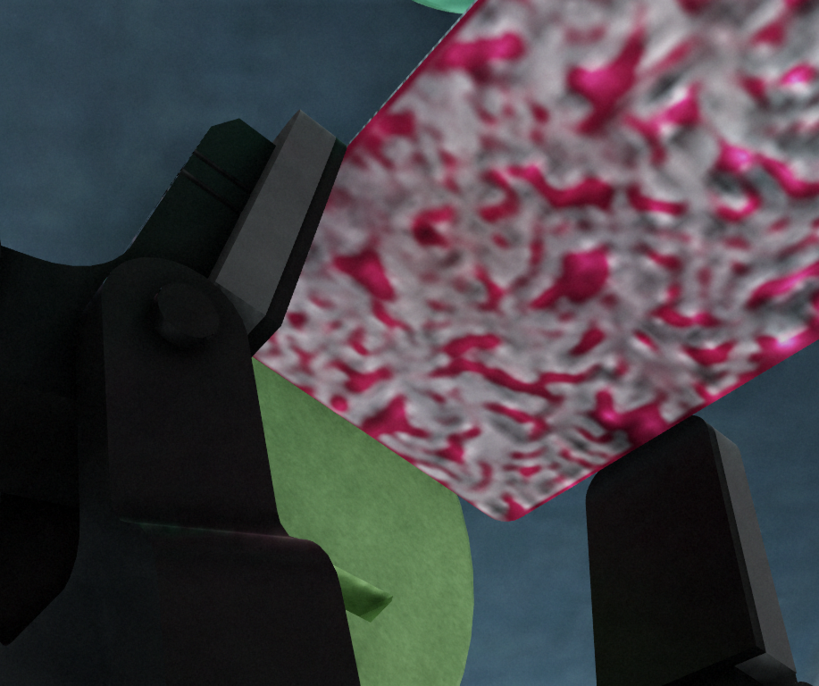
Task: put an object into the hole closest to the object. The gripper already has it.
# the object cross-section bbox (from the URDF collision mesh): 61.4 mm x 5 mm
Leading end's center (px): [365, 428]
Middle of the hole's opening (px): [233, 532]
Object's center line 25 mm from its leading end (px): [478, 337]
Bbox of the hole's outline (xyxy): [51, 440, 392, 617]
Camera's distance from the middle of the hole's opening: 14.9 cm

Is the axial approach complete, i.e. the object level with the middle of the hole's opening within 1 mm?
No
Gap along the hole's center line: 29.9 mm
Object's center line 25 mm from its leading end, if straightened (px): [457, 354]
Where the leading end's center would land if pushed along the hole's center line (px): [284, 493]

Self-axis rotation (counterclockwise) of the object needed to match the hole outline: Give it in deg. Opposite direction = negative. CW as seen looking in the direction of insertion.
0

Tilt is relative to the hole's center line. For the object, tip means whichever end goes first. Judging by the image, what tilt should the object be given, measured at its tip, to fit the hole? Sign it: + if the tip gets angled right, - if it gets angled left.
9°

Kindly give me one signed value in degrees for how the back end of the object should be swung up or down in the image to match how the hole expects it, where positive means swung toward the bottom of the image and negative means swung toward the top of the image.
+10°

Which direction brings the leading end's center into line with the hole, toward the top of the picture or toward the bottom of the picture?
Down

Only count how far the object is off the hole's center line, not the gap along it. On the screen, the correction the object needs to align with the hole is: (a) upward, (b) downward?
(b) downward
